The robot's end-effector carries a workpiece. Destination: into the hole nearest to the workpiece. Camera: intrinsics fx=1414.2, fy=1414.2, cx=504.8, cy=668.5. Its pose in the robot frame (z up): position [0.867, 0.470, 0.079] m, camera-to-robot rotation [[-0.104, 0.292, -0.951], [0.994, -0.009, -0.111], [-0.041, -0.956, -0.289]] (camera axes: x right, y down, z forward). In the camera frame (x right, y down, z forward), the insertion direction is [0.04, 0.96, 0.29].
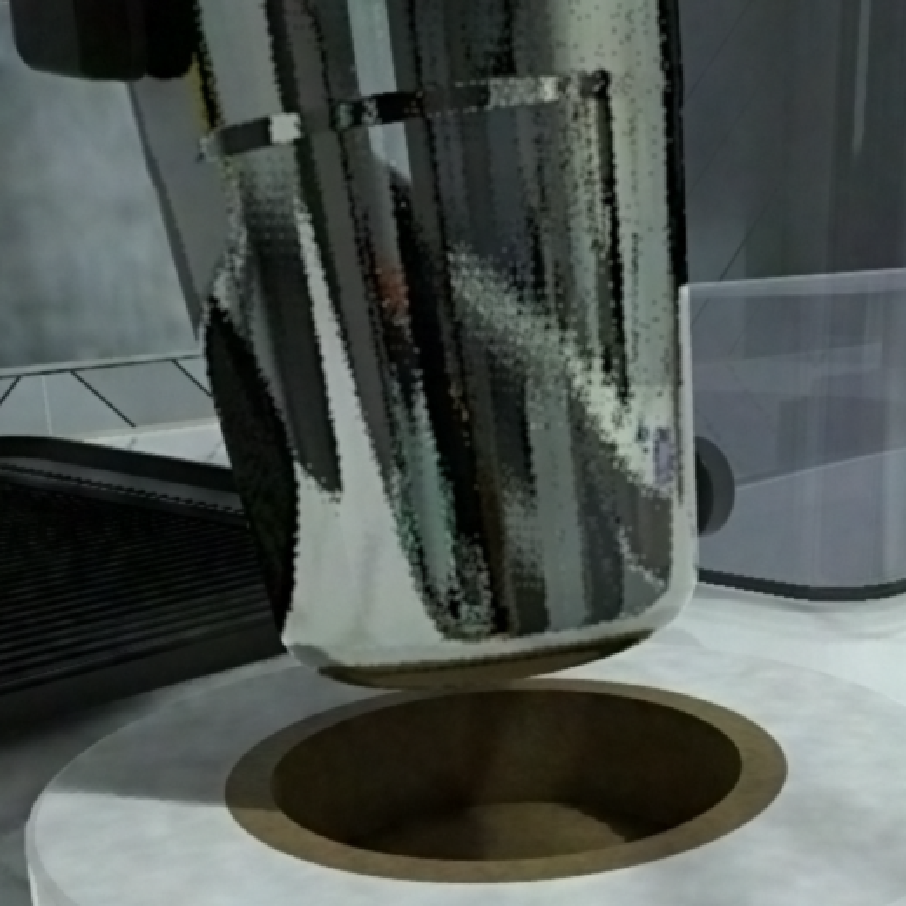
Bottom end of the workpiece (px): [495, 643]
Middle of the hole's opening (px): [506, 761]
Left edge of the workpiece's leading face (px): [311, 669]
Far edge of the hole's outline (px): [502, 690]
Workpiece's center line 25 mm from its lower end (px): [467, 451]
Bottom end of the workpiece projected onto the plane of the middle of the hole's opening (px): [500, 749]
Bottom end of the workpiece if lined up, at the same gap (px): [501, 653]

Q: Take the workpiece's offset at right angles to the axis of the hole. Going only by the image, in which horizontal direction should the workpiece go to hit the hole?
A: Rightward

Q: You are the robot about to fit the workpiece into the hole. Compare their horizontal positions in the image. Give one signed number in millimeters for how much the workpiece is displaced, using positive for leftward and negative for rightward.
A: +0.7 mm

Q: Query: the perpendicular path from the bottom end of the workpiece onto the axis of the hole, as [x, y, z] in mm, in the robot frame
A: [4.5, 1.3, 0.0]

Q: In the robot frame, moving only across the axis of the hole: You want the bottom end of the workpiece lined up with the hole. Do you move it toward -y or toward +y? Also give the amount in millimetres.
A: +y, 1.3 mm

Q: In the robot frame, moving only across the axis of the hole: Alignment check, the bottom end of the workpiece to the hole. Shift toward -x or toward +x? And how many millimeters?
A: +x, 4.5 mm

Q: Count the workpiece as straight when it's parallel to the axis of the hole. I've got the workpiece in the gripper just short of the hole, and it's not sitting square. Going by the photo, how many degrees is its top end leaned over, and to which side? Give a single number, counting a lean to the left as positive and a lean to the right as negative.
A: 6°

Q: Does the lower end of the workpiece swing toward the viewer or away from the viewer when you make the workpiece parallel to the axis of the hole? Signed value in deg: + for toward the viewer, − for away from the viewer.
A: -3

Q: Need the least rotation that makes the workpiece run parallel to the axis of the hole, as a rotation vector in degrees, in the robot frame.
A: [-6, 2, 0]

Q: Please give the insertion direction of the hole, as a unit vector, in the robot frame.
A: [0.00, 0.00, -1.00]

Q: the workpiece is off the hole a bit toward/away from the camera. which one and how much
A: away, 4.6 mm
